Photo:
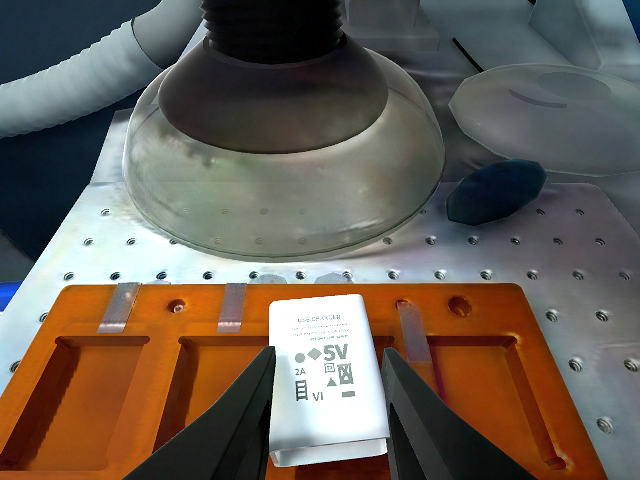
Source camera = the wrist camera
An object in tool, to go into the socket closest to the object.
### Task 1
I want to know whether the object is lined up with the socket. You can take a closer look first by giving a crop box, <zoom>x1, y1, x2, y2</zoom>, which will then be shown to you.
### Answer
<zoom>140, 140, 480, 480</zoom>
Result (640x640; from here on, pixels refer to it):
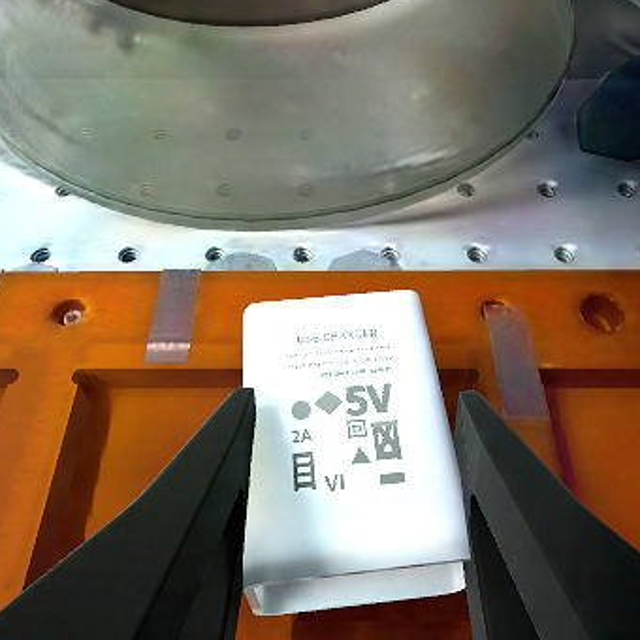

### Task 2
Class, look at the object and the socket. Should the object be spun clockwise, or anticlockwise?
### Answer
clockwise

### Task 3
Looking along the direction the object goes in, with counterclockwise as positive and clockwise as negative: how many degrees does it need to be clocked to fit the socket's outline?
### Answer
-6°

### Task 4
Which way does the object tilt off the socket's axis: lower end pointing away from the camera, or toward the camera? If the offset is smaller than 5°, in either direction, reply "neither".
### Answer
neither

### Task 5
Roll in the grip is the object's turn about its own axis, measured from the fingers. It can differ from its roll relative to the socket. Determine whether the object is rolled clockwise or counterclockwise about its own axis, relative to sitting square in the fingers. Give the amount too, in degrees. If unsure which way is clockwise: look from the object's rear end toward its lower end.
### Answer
counterclockwise, 7°
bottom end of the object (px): (344, 463)
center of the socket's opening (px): (396, 479)
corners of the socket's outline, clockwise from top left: (303, 367), (478, 367), (516, 622), (293, 622)
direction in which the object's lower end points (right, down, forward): [-0.01, 0.66, 0.75]
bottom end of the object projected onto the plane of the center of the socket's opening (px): (343, 477)
